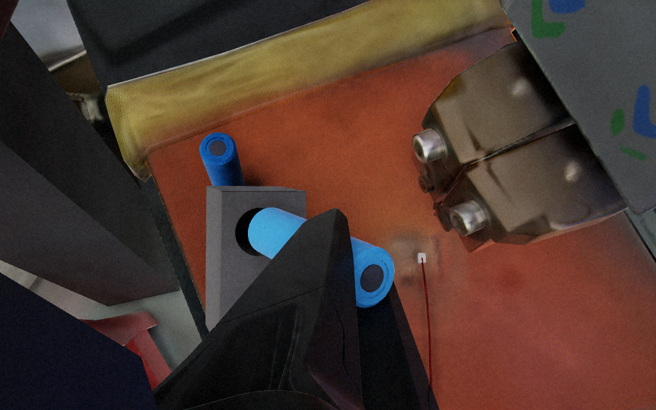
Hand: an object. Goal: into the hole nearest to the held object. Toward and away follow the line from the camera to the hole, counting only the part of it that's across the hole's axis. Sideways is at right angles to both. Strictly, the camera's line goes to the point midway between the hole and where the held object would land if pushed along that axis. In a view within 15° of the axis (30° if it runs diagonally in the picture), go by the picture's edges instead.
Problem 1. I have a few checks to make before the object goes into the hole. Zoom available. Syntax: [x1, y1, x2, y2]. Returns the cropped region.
[190, 140, 320, 270]
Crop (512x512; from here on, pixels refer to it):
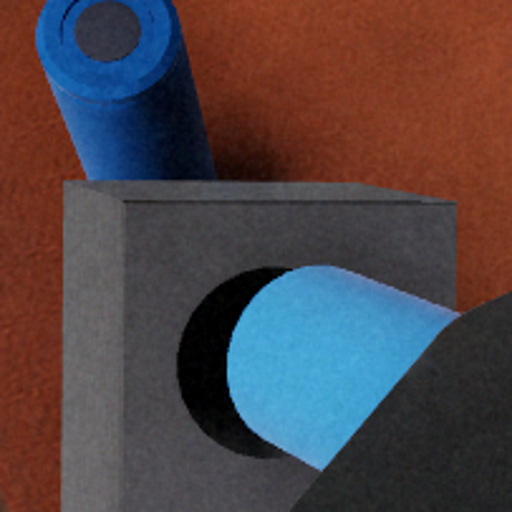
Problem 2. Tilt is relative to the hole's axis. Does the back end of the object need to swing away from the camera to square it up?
No
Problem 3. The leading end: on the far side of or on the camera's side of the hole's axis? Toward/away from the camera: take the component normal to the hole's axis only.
Camera's side
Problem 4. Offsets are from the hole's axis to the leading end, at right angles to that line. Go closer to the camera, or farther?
Farther.
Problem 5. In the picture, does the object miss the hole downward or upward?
It misses upward in the picture.
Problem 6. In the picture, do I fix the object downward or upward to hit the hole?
Fix it downward in the picture.
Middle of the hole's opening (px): (272,363)
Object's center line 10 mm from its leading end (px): (371,385)
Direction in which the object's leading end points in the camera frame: [-0.56, -0.18, 0.81]
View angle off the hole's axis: 16°
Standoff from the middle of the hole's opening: 14 mm
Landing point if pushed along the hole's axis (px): (264,333)
